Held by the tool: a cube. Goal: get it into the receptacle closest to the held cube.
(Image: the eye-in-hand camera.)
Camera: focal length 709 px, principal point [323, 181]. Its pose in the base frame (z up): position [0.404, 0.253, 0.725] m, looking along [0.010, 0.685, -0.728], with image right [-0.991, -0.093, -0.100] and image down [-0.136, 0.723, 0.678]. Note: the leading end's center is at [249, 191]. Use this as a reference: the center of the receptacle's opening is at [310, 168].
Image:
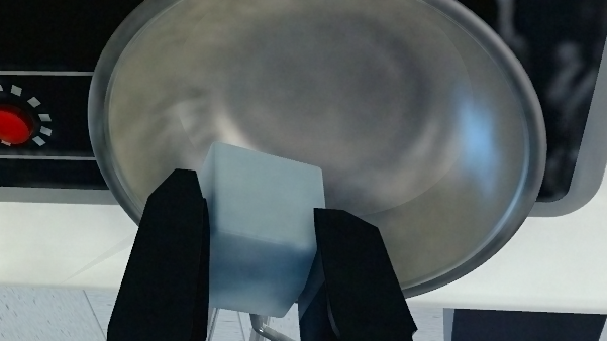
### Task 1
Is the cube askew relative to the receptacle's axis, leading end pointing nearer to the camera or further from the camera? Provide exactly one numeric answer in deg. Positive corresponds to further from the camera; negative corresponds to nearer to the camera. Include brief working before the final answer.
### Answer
Leading end at [249, 191]
20 mm back along its center line: [251, 264]
If it were straight, that would be at [231, 260]
The difference has a component of 1.1 px further from the camera
At about 3.19 px/mm, that's 1.1 / 3.19 = 0.3 mm
Its tail end leans asin(0.3 / 20) = 1° that way, so its leading end points nearer to the camera
Final answer: -1
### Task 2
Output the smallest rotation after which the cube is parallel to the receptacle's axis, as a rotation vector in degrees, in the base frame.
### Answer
[2, 11, 0]
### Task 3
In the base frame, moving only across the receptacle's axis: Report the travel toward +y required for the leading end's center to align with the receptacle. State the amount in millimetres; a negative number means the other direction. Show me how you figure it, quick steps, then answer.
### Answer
Move to the right ≈ 12.1 mm, along [-0.99, 0.10, 0.00]
Move further from the camera ≈ -6.3 mm, along [0.10, 0.99, 0.00]
y: 12.1 × 0.1 + -6.3 × 0.99 = -5.0 mm
Final answer: -5.0
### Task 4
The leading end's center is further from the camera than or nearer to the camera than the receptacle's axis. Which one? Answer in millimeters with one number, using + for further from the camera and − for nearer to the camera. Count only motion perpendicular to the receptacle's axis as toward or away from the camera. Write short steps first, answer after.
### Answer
Leading end at [249, 191], receptacle at [310, 168]
Gap along the axis ≈ 4.8 mm
Pushed straight in, it lands at [252, 177]
Its miss has a component of 20.8 px further from the camera
Scale that way ≈ 3.28 px/mm
Offset = 20.8 / 3.28 = 6.3 mm
Final answer: 6.3
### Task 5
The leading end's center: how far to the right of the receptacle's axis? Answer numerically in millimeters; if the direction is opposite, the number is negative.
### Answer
-12.1
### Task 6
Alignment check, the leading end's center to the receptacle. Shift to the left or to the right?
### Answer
right
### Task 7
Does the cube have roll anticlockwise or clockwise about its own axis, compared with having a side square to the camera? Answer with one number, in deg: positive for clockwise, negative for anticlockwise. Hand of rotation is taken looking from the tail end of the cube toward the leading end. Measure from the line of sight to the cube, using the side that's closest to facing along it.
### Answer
21
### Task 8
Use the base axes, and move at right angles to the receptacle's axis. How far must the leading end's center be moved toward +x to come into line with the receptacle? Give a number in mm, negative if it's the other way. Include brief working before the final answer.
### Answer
Move to the right ≈ 12.1 mm, along [-0.99, 0.10, 0.00]
Move further from the camera ≈ -6.3 mm, along [0.10, 0.99, 0.00]
x: 12.1 × -0.99 + -6.3 × 0.1 = -12.6 mm
Final answer: -12.6
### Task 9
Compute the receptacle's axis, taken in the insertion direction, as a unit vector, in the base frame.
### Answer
[0.00, 0.00, -1.00]
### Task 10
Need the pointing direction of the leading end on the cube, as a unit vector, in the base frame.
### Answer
[0.20, -0.04, -0.98]
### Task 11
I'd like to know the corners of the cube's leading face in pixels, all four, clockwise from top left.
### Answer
[213, 138], [323, 166], [279, 237], [178, 216]
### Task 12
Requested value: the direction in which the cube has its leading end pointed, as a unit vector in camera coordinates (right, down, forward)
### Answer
[-0.09, -0.72, 0.69]
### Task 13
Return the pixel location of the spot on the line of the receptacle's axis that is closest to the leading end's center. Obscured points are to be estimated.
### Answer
[308, 182]
